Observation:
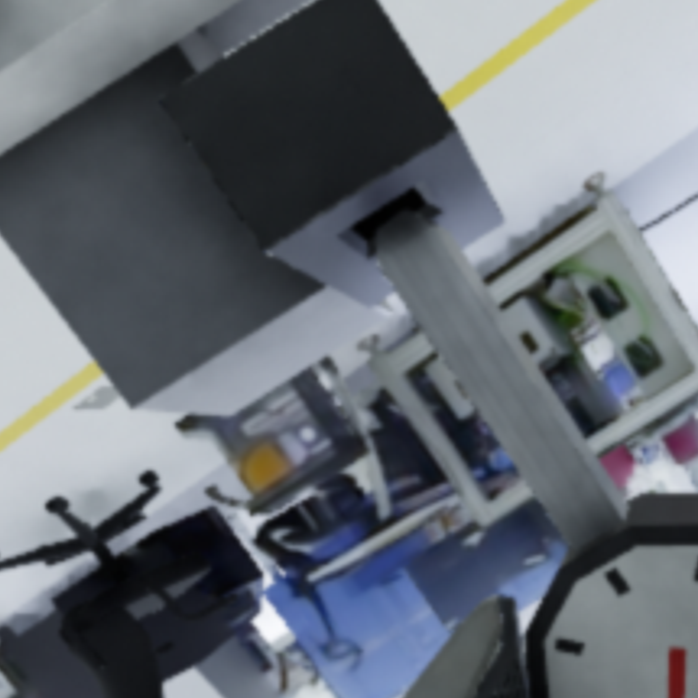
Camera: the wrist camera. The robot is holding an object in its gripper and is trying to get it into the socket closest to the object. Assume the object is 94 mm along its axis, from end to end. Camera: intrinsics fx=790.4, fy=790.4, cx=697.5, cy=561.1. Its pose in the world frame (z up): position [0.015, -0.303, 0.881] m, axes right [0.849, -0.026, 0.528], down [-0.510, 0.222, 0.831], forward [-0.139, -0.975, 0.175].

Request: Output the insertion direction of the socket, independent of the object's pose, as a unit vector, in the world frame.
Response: [0.00, 0.00, -1.00]
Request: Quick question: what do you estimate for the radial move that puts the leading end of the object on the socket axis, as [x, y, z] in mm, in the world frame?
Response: [-1.3, -3.5, 0.0]
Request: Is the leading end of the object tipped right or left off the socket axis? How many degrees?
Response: 1° left
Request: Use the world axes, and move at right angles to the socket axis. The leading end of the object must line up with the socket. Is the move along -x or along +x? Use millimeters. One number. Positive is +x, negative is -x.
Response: -1.3
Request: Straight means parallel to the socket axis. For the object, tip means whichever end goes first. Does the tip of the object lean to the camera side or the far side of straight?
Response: It leans to the camera side, by 5°.
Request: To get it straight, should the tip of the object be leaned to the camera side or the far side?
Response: Lean it 5° to the far side.
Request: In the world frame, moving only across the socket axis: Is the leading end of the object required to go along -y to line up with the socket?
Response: Yes
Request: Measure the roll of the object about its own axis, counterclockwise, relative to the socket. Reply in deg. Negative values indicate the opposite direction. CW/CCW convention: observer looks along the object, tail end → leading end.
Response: 9
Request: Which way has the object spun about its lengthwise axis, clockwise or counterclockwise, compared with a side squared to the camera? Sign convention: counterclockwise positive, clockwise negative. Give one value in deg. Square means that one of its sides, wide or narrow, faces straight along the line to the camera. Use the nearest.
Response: 14
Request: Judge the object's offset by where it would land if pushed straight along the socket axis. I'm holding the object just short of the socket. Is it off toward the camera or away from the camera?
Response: It's off toward the camera.
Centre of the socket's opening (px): (393, 222)
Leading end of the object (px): (396, 220)
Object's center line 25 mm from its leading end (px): (505, 383)
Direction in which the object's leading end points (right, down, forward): [-0.52, -0.81, -0.26]
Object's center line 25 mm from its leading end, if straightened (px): (503, 382)
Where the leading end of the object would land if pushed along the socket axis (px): (390, 211)
